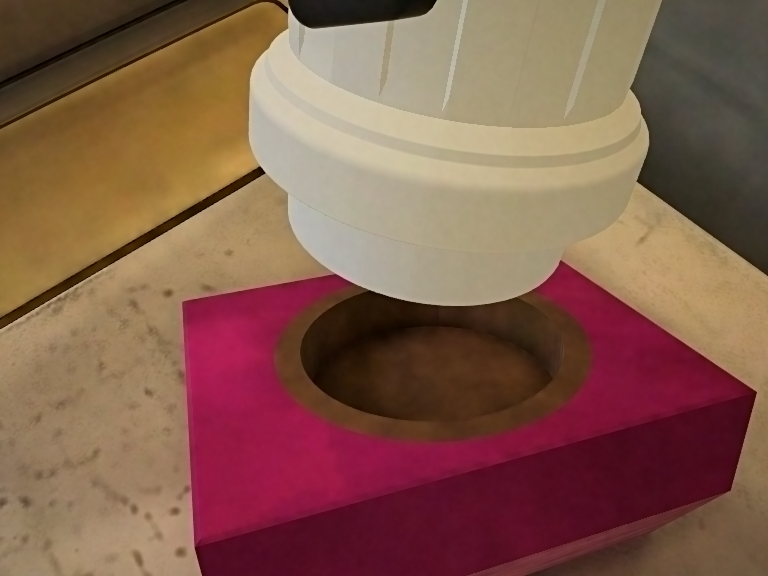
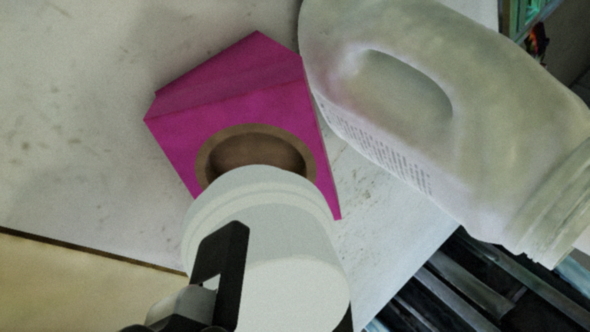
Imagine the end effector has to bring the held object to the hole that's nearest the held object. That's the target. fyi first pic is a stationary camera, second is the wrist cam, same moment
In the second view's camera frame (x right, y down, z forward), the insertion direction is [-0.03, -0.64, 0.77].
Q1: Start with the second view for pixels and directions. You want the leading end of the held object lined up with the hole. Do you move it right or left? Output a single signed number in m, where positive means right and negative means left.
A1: 0.000

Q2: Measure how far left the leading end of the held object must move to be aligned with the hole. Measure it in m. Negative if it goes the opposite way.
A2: 0.000

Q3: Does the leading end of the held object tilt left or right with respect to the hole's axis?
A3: Left

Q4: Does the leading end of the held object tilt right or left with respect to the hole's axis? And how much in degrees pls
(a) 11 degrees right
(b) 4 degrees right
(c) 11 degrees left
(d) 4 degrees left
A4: c

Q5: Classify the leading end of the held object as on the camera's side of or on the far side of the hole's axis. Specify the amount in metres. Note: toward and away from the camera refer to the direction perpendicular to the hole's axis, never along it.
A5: 0.000 m

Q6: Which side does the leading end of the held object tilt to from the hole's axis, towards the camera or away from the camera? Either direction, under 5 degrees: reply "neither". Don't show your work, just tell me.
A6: Away
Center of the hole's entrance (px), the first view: (429, 338)
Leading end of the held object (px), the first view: (426, 217)
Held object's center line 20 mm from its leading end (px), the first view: (443, 128)
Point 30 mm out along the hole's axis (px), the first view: (427, 217)
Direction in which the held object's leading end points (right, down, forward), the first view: [-0.12, 0.77, 0.62]
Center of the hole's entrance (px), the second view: (256, 174)
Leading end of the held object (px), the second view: (253, 211)
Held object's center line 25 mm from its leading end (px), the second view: (261, 243)
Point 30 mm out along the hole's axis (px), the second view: (253, 211)
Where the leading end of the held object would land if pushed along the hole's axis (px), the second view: (256, 174)
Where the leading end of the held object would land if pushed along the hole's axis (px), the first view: (428, 339)
